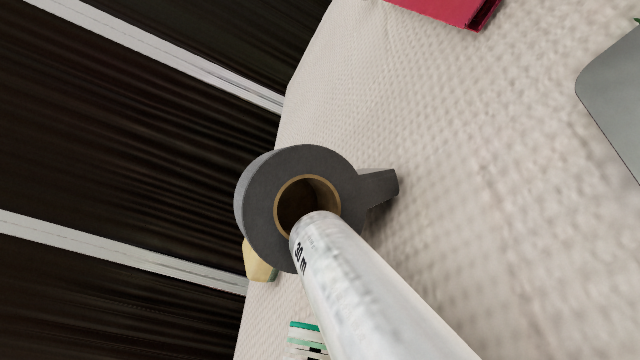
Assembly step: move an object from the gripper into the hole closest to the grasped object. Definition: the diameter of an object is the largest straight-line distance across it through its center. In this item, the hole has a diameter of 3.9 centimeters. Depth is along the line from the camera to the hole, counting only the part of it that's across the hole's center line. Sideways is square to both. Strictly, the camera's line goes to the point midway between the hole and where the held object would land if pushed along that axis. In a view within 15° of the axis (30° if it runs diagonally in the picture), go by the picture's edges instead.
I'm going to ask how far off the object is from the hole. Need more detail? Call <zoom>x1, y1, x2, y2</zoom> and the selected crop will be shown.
<zoom>240, 70, 530, 360</zoom>
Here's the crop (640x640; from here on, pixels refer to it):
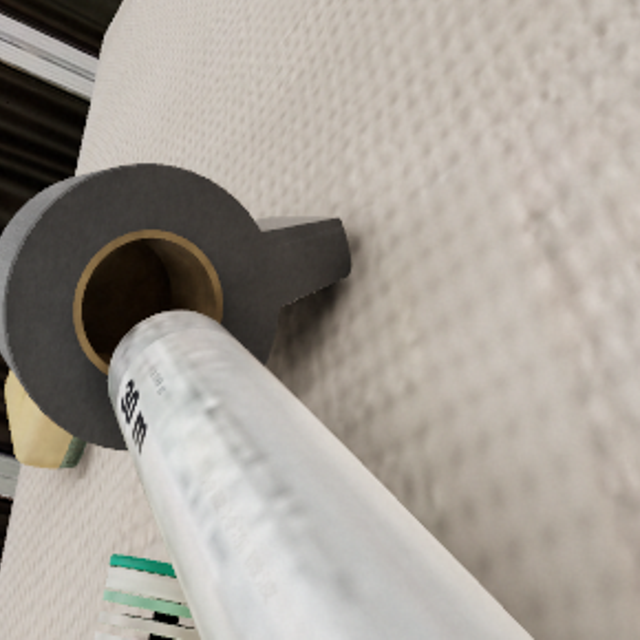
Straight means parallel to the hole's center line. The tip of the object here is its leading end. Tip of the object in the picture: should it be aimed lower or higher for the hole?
lower
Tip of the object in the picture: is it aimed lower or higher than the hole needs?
higher
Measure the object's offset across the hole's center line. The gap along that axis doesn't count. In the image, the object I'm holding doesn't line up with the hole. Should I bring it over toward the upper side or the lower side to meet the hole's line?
upper
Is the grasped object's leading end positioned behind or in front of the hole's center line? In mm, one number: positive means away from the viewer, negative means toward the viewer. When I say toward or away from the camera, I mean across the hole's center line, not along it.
12.5
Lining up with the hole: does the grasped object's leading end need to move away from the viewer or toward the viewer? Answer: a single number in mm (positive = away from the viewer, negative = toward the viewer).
-12.5
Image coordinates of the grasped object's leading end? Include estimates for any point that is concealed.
(173, 373)
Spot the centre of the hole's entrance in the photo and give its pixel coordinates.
(150, 308)
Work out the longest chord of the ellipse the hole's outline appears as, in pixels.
141 px
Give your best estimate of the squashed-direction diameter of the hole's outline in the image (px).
132 px
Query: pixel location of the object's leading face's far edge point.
(228, 399)
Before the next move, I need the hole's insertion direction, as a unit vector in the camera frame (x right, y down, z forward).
[-0.33, -0.03, 0.94]
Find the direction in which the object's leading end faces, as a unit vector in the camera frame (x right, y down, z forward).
[-0.25, -0.21, 0.95]
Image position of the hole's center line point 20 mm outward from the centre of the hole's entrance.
(174, 317)
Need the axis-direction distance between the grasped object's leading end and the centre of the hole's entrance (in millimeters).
5.1 mm
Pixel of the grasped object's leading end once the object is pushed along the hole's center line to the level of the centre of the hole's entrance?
(167, 369)
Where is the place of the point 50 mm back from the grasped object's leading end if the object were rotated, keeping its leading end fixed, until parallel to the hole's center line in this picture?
(252, 419)
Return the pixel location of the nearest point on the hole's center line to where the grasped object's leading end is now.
(156, 310)
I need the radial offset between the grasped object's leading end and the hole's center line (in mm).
18.2 mm
